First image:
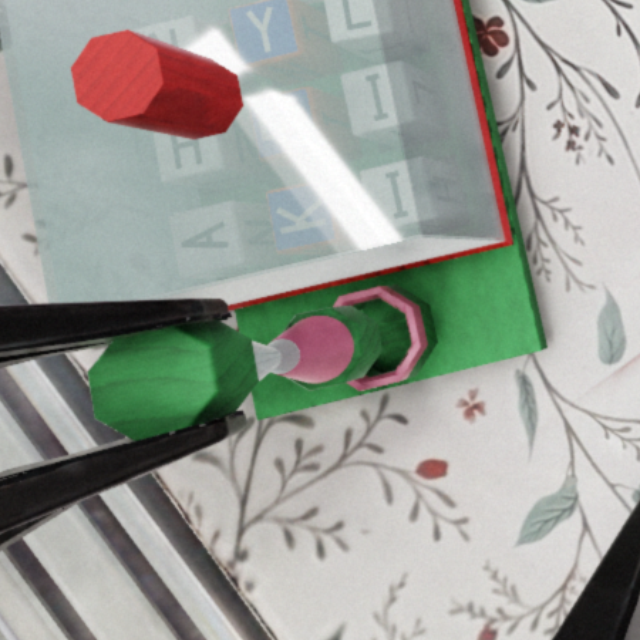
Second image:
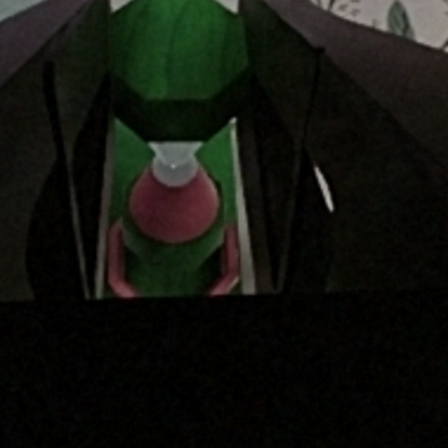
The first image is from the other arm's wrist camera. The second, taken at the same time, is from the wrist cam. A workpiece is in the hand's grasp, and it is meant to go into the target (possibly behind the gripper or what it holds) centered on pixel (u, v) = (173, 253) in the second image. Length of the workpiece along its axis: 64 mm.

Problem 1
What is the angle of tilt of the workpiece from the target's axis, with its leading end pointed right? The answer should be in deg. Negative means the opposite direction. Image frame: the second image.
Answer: 1
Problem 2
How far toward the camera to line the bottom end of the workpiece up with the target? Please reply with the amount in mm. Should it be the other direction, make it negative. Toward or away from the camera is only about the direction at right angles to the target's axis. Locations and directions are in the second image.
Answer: 2.3
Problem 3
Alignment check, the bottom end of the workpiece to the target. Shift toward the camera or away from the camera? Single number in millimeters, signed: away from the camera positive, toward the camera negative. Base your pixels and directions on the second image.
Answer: -2.3
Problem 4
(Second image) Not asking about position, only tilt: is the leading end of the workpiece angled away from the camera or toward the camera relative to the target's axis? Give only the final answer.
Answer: toward
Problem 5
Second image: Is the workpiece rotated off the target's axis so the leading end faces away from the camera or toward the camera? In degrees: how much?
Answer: 8 deg toward
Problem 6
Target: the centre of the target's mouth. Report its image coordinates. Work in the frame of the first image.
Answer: (368, 338)
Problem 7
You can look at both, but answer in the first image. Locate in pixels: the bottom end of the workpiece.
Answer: (342, 344)
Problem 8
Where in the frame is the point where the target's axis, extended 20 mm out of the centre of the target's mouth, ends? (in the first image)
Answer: (322, 348)
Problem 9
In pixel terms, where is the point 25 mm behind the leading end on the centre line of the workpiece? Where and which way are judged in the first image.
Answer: (286, 355)
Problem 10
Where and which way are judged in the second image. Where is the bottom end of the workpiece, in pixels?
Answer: (174, 226)
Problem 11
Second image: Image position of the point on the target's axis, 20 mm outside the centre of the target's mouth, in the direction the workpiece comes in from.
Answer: (174, 229)
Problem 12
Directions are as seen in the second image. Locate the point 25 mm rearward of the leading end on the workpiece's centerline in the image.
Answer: (174, 172)
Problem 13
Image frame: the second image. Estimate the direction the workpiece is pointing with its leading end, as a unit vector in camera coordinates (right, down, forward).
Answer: [-0.10, 0.55, 0.83]
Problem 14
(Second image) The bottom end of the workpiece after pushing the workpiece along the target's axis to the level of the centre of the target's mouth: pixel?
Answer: (173, 244)
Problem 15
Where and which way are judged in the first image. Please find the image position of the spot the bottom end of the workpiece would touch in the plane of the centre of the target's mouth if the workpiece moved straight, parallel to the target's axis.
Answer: (375, 337)
